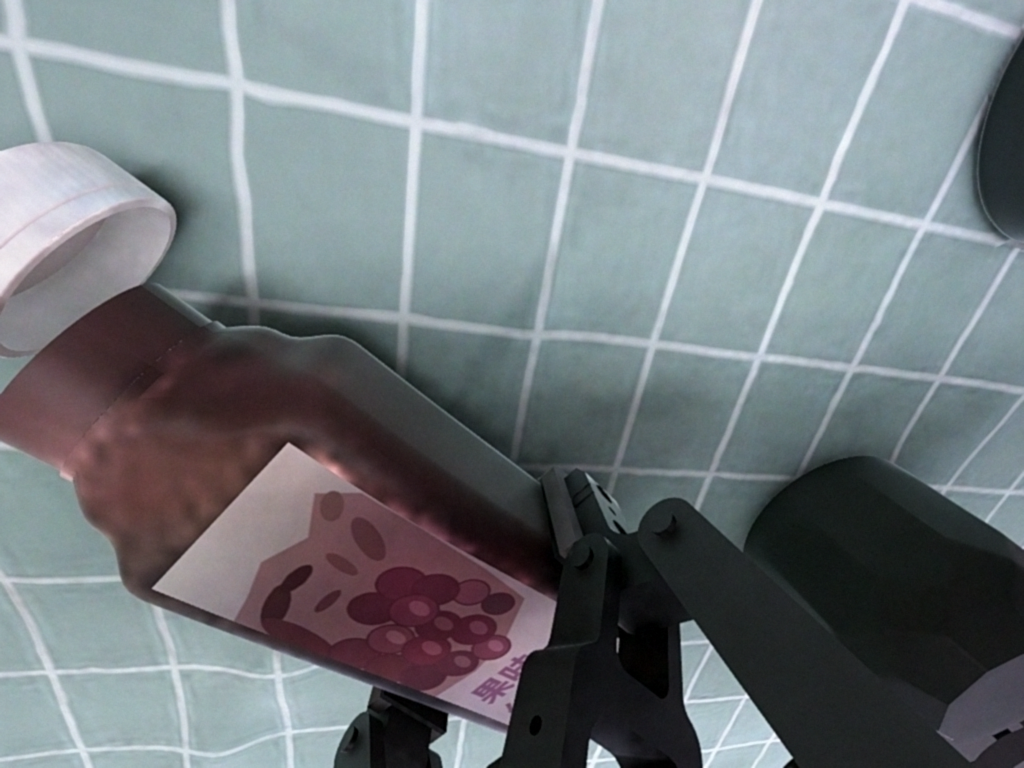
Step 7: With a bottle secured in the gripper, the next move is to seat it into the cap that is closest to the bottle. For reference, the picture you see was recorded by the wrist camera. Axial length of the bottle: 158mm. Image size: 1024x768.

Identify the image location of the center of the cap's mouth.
(95, 278)

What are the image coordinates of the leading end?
(86, 355)

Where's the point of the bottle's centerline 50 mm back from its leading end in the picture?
(321, 489)

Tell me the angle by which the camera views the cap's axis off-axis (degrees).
71 deg

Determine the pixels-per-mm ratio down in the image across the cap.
5.6

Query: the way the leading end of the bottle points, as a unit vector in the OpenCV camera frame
[-0.69, -0.60, -0.41]

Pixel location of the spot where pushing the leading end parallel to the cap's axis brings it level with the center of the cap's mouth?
(27, 321)

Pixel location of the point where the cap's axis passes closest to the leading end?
(146, 310)

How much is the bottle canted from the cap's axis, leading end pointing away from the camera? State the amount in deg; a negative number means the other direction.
-1

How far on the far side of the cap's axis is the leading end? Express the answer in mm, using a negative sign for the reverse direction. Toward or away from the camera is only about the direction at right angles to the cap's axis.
-4.6

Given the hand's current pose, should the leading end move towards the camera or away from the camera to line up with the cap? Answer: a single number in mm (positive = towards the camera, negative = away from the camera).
-4.6

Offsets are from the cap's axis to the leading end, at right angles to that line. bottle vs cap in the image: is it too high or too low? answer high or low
low

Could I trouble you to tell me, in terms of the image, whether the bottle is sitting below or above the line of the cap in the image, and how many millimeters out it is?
Below, 12.7 mm

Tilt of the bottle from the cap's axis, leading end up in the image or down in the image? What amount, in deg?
0 deg

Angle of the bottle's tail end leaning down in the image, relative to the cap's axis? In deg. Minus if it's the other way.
0
